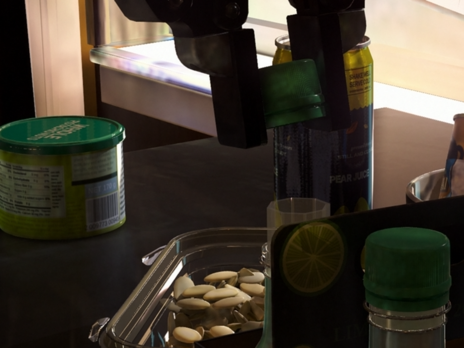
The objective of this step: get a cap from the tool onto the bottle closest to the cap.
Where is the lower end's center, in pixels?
[288, 124]

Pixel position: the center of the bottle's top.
[298, 205]

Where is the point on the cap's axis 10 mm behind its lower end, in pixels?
[281, 93]

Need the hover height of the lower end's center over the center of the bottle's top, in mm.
26

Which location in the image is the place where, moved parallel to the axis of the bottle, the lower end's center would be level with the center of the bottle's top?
[289, 203]

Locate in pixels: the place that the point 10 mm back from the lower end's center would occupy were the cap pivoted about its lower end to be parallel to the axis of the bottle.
[287, 93]

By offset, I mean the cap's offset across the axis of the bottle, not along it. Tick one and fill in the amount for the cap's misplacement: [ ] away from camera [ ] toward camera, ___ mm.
Away from camera, 2 mm

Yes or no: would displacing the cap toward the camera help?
Yes

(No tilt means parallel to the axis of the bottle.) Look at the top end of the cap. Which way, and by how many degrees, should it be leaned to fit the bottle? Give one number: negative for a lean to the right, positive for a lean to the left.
-11.4°

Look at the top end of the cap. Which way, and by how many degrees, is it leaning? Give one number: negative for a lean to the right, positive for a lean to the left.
+11.4°

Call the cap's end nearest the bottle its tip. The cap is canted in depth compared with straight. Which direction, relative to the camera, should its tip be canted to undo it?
Away from the camera

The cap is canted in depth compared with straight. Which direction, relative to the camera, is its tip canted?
Toward the camera

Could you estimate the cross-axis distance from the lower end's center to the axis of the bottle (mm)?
4
